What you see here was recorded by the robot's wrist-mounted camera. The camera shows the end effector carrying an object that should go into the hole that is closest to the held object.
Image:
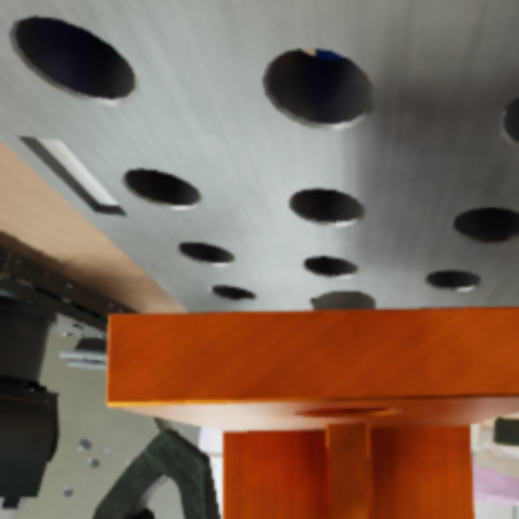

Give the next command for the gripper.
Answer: Swing the object's rear end 7° left, pivoting on its leading end. Shift the object 0.004 m left and 0.006 m toward the camera. Then push it straight in.

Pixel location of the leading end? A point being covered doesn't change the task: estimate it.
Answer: (344, 299)

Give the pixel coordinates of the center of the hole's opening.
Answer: (327, 208)

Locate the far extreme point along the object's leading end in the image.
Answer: (342, 309)

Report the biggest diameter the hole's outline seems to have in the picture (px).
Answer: 72

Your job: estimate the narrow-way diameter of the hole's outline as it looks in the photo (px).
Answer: 34

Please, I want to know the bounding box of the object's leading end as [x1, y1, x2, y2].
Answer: [312, 289, 376, 309]

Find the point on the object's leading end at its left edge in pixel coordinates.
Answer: (312, 299)

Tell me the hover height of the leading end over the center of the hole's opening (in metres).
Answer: 0.011

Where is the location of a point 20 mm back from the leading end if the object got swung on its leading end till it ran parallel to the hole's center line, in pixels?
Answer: (330, 426)

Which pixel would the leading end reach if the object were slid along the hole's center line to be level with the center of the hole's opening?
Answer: (351, 230)
